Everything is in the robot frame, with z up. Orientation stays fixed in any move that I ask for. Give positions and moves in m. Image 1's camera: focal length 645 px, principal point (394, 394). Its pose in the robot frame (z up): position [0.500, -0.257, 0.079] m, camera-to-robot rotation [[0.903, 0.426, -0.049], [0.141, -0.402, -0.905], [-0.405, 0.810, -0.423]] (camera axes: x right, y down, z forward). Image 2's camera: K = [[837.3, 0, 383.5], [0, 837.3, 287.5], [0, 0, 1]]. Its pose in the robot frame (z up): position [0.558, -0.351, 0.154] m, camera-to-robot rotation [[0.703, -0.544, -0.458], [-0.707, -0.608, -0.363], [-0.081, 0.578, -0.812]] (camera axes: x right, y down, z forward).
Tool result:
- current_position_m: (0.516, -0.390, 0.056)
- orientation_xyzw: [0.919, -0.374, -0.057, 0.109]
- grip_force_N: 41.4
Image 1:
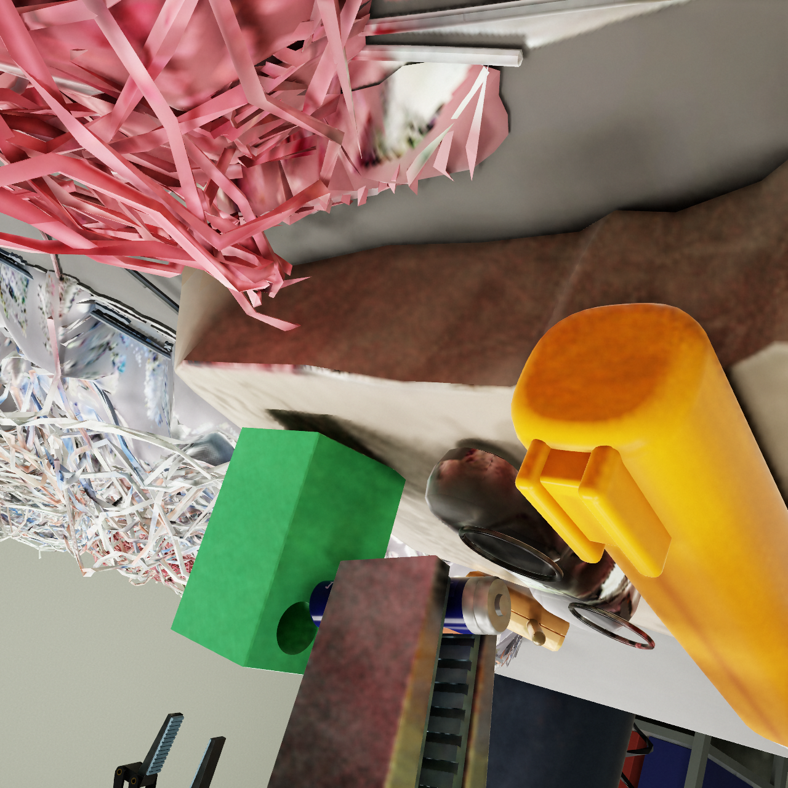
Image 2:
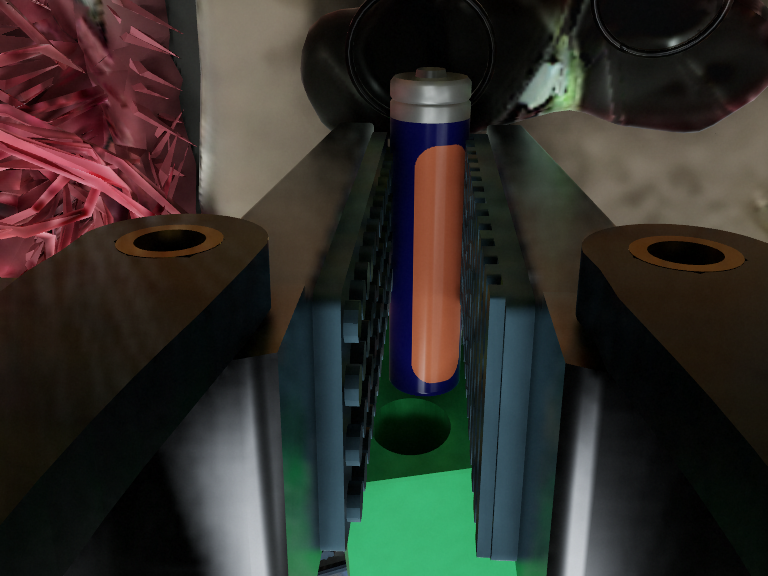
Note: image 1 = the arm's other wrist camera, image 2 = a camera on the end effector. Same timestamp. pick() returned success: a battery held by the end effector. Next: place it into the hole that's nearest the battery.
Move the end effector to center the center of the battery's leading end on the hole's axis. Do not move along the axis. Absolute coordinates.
(0.515, -0.389, 0.063)
